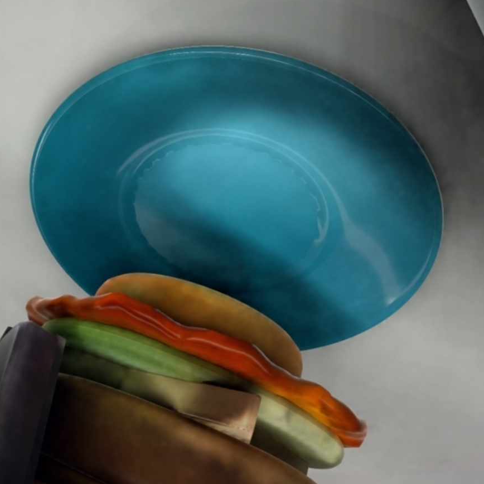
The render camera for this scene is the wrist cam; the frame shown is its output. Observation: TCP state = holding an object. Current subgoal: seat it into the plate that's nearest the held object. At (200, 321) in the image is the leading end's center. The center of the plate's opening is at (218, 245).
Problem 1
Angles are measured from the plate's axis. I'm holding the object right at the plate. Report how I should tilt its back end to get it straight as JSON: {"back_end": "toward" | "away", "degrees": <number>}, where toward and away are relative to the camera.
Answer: {"back_end": "toward", "degrees": 15}
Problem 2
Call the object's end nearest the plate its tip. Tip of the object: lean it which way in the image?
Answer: Left
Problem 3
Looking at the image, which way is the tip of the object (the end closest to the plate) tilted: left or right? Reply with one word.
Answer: right
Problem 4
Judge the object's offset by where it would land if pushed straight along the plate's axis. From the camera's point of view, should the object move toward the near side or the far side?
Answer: Toward the near side.
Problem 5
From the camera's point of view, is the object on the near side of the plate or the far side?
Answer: The far side.
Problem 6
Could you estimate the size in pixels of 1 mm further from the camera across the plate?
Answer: 2.7
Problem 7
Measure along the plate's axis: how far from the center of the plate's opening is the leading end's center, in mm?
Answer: 14.3 mm
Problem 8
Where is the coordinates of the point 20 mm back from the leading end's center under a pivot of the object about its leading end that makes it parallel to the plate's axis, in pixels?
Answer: (183, 396)
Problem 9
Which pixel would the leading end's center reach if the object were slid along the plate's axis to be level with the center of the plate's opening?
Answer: (209, 277)
